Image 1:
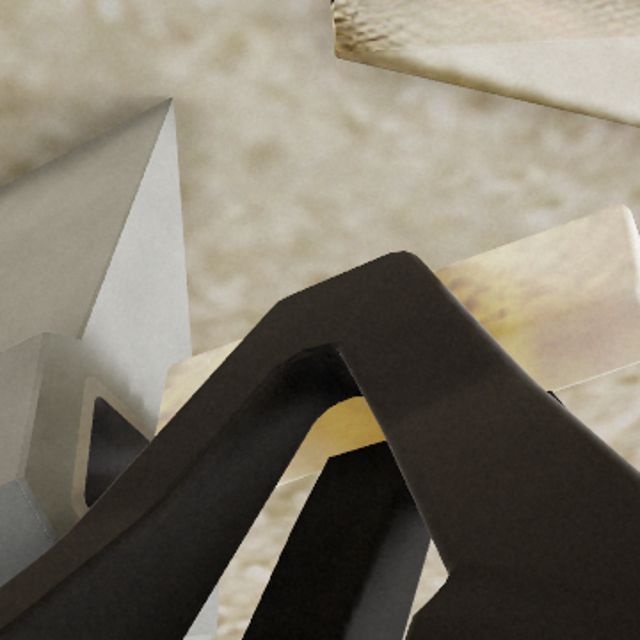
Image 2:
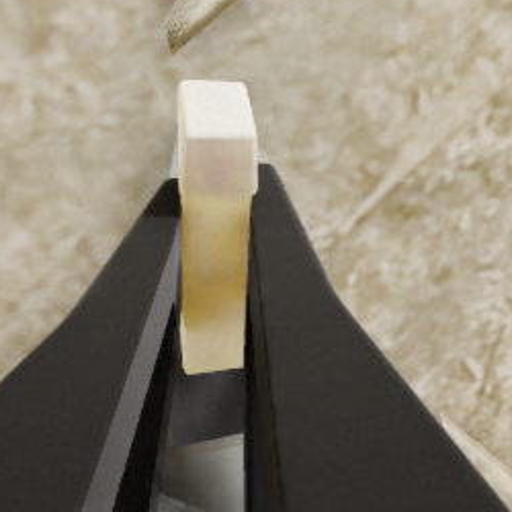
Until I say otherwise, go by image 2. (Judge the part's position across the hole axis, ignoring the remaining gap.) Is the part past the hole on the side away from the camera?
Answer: Yes

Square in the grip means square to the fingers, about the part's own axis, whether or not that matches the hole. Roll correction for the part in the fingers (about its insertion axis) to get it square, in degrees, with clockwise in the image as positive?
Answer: 9°

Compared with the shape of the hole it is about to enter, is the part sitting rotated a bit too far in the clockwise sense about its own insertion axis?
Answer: Yes

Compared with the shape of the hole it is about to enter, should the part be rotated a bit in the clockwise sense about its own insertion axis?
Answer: No

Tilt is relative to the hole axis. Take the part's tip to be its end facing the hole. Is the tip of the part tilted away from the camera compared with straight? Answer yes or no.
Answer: yes

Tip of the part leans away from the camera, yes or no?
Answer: Yes

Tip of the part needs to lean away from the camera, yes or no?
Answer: No
